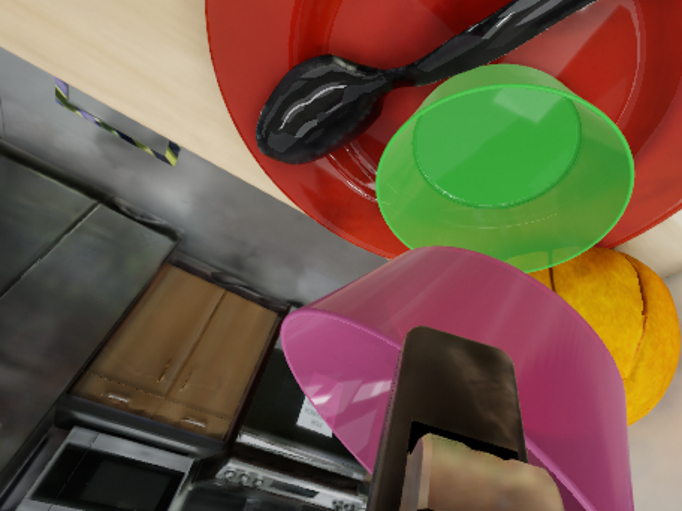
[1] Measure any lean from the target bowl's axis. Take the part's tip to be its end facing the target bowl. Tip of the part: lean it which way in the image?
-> Left
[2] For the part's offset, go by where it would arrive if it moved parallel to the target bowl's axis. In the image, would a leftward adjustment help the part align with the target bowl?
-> No
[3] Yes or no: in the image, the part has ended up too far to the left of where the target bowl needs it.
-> Yes
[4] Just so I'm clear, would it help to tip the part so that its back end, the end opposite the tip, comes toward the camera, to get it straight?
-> No
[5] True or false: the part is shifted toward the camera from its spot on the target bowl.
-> False
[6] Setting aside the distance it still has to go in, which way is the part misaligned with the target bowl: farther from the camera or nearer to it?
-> Farther
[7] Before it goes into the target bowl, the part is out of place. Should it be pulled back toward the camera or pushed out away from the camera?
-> Pulled back
